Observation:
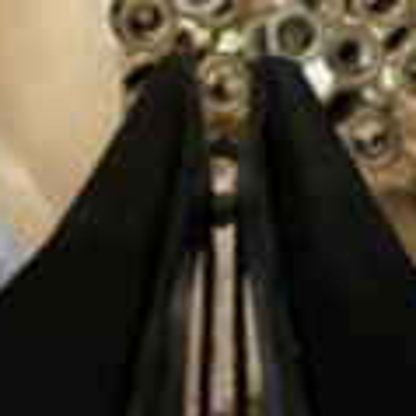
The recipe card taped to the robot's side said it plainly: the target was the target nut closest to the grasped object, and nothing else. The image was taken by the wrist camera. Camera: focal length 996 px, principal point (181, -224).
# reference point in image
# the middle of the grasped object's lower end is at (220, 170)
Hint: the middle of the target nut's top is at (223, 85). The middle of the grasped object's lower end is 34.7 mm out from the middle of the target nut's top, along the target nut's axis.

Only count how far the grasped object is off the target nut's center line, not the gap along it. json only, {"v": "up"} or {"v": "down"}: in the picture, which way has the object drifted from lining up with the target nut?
{"v": "down"}
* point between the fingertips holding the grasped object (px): (219, 111)
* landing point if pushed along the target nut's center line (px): (223, 102)

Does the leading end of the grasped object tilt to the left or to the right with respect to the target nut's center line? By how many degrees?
Can't tell exactly from this view: probably between 5.0° left and 25.0° right. I'd look again from closer, or from another side.

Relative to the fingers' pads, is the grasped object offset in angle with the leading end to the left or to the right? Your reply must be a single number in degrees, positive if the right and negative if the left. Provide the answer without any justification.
0.0

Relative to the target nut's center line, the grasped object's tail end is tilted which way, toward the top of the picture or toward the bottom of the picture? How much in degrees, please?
Can't tell exactly from this view: somewhere between 21.0° up and 8.0° down. I'd look again from closer, or from another side.
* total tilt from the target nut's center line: 4.7°
